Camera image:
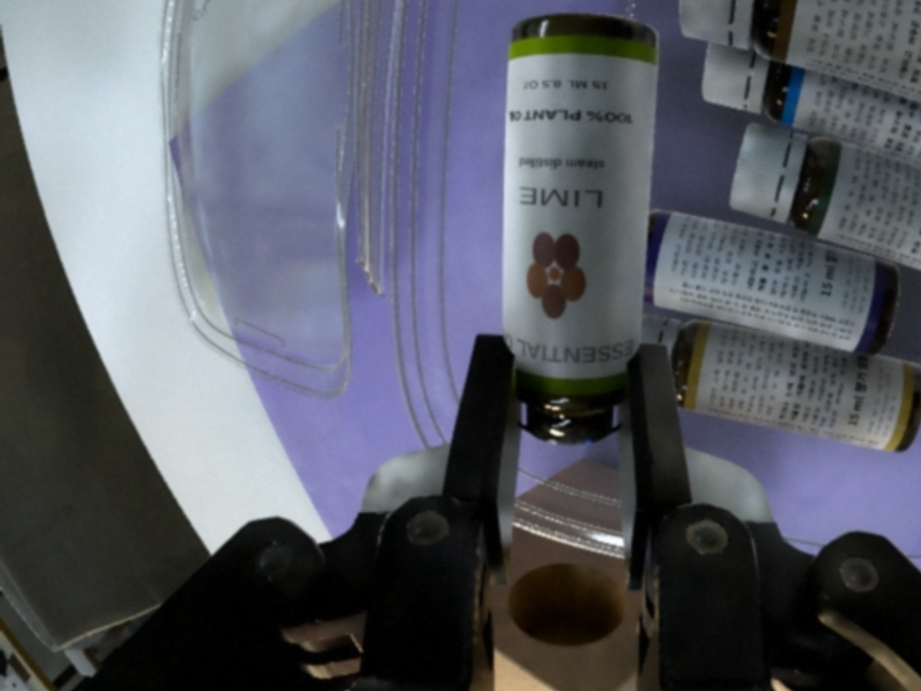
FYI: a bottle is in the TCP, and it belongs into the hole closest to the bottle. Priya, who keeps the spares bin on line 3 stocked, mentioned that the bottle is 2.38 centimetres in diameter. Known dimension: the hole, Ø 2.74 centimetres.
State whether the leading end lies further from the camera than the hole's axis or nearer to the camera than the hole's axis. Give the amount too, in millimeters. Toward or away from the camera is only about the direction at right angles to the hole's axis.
Nearer, 2 mm

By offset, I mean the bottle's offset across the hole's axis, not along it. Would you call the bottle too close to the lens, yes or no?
Yes
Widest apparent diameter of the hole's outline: 119 px
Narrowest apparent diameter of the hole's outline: 82 px

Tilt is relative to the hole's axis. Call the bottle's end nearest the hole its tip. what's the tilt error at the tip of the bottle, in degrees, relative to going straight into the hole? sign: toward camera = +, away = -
+2°

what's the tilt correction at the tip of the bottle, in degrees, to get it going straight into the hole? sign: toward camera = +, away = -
-2°
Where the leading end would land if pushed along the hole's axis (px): (565, 608)
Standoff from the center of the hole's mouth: 47 mm
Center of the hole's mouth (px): (567, 601)
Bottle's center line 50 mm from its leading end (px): (579, 144)
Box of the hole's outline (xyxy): [507, 563, 626, 645]
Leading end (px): (569, 425)
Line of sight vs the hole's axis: 46°

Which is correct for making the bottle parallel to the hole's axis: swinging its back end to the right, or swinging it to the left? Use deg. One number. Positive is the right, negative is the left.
0
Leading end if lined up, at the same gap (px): (571, 419)
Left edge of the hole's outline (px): (507, 599)
